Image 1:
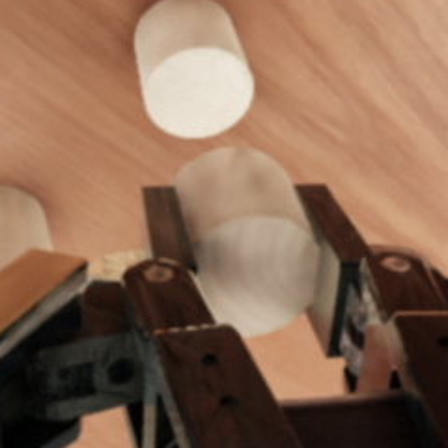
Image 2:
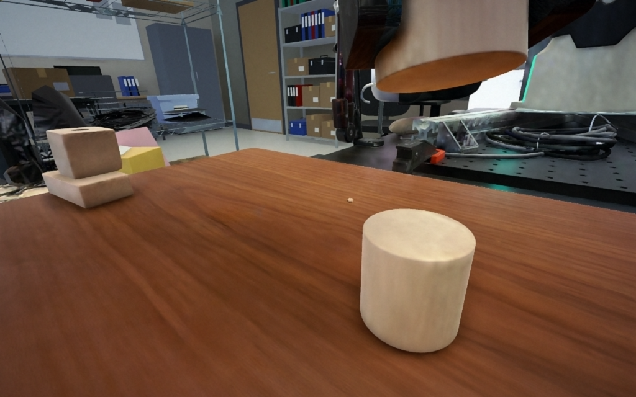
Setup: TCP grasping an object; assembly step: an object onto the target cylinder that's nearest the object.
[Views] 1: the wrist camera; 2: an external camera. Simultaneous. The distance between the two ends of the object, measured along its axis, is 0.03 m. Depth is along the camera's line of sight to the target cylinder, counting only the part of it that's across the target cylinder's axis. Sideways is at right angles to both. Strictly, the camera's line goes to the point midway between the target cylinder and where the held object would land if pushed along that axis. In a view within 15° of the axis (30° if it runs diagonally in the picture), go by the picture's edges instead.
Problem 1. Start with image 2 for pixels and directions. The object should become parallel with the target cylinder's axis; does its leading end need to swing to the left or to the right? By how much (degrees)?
left, 8°
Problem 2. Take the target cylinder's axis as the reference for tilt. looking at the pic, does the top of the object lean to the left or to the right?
left
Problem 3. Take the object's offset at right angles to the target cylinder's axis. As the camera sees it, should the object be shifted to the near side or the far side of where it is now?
the far side
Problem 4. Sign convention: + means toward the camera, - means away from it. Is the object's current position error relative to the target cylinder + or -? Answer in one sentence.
The error is +.
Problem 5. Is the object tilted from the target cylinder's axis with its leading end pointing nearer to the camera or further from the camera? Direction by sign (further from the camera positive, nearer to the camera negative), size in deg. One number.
-11
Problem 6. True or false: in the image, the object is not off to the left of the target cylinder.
True
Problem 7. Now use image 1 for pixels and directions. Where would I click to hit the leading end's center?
[229, 203]
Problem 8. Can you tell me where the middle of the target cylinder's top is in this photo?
[199, 95]
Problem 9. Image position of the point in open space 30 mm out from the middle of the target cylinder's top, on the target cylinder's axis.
[220, 170]
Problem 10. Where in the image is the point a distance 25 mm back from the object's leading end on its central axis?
[248, 264]
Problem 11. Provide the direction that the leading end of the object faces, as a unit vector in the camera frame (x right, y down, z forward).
[-0.05, -0.32, 0.94]
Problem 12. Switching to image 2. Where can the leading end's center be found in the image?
[444, 77]
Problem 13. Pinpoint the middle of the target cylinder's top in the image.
[416, 229]
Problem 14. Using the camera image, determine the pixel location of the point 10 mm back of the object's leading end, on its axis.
[443, 27]
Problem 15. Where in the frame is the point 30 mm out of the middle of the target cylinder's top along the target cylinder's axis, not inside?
[429, 115]
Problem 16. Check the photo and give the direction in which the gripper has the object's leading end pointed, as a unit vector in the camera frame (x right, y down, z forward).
[0.09, 0.99, 0.14]
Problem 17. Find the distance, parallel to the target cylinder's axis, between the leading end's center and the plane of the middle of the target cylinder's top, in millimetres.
38.2 mm
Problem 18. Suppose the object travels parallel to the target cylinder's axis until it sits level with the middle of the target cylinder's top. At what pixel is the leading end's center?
[424, 234]
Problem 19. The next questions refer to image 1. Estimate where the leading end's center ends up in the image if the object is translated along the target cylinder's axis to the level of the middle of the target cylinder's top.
[202, 104]
